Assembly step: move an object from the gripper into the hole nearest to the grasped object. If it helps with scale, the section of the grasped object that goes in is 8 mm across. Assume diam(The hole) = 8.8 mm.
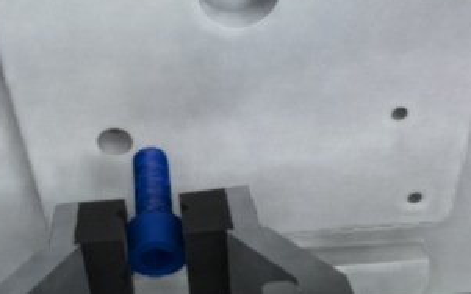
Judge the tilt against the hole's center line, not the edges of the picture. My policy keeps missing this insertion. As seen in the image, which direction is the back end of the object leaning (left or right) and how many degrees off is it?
Right, 2.0 degrees
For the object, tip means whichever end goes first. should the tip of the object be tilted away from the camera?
yes
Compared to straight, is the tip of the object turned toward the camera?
Yes
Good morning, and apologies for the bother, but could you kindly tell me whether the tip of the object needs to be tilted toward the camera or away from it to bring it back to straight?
Away
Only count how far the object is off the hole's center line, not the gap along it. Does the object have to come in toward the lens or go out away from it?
out
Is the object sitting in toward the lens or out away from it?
in
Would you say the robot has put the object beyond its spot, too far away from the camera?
No
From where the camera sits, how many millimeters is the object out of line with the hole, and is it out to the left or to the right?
8.6 mm, to the right
